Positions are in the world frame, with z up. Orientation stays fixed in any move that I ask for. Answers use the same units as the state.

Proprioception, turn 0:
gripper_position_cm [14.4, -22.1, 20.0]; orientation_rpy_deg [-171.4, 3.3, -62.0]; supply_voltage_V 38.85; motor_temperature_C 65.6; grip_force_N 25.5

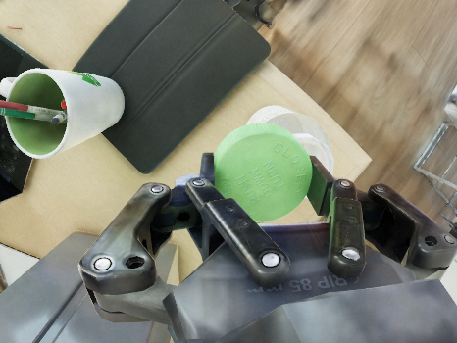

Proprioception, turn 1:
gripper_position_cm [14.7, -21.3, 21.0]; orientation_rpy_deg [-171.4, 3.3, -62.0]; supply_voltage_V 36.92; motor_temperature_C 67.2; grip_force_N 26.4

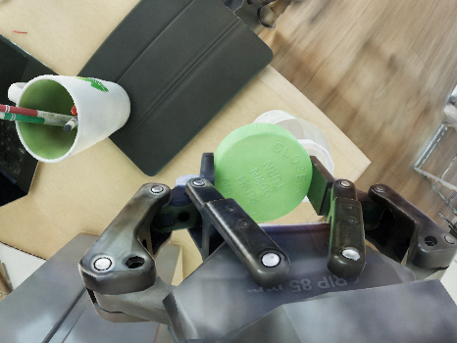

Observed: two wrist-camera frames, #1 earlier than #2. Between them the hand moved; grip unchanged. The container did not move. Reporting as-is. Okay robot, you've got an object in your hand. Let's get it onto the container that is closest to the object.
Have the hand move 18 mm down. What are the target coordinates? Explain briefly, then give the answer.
Now at [14.7, -21.3, 21.0]
Move by [0.0, 0.0, -1.8]
x: 14.7 + 0.0 = 14.7
y: -21.3 + 0.0 = -21.3
z: 21.0 - 1.8 = 19.2
So: [14.7, -21.3, 19.2]

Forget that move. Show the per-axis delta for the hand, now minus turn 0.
[0.3, 0.8, 1.0]
